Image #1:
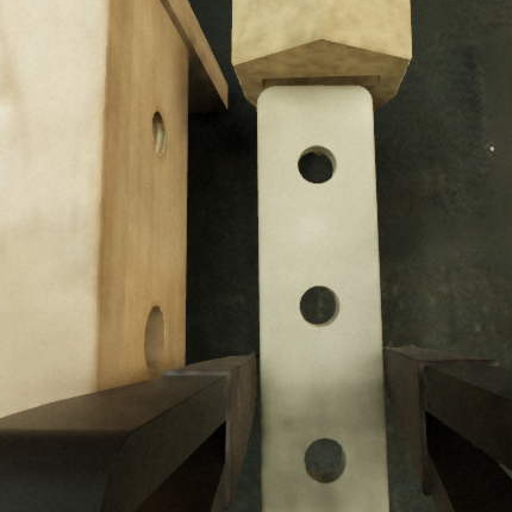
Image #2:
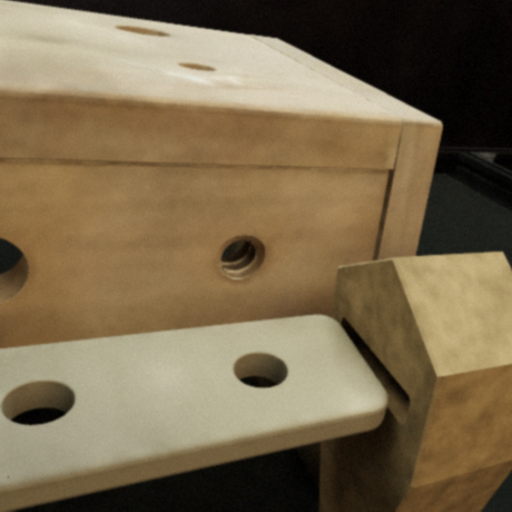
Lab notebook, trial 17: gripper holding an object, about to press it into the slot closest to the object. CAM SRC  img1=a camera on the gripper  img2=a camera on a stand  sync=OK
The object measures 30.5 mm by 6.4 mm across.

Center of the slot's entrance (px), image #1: (320, 81)
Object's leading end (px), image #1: (314, 87)
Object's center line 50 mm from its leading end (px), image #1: (319, 276)
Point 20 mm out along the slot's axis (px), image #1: (321, 155)
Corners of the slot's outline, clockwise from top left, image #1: (260, 78), (381, 74), (377, 85), (263, 88)
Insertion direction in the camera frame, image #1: [0.00, -0.99, 0.14]
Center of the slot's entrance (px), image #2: (371, 367)
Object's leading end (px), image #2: (361, 366)
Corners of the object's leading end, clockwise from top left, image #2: (337, 314), (395, 399), (387, 424), (332, 337)
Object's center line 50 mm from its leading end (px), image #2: (91, 409)
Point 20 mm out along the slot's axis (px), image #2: (277, 382)
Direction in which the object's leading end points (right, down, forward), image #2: [0.83, -0.04, 0.56]
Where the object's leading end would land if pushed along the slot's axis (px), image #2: (367, 365)
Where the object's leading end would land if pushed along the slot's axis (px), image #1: (314, 82)
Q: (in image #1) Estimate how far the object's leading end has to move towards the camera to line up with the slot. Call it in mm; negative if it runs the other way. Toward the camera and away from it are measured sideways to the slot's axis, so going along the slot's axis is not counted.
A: 0
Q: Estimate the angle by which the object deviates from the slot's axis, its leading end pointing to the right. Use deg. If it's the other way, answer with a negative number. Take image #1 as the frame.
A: -1
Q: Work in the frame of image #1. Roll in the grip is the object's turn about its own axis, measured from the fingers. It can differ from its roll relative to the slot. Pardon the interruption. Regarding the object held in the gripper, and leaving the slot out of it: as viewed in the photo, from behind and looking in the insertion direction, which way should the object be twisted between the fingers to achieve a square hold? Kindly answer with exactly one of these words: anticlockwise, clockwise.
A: anticlockwise
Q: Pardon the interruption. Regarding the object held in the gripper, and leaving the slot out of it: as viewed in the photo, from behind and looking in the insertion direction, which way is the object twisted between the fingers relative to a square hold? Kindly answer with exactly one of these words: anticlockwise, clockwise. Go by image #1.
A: clockwise
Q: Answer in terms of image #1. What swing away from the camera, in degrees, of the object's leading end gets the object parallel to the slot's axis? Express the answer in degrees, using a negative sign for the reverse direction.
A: 0
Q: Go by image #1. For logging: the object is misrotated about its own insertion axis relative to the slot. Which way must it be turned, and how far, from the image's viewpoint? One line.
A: counterclockwise 6 degrees
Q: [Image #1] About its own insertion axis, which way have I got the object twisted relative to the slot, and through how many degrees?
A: Clockwise, through 6 degrees.
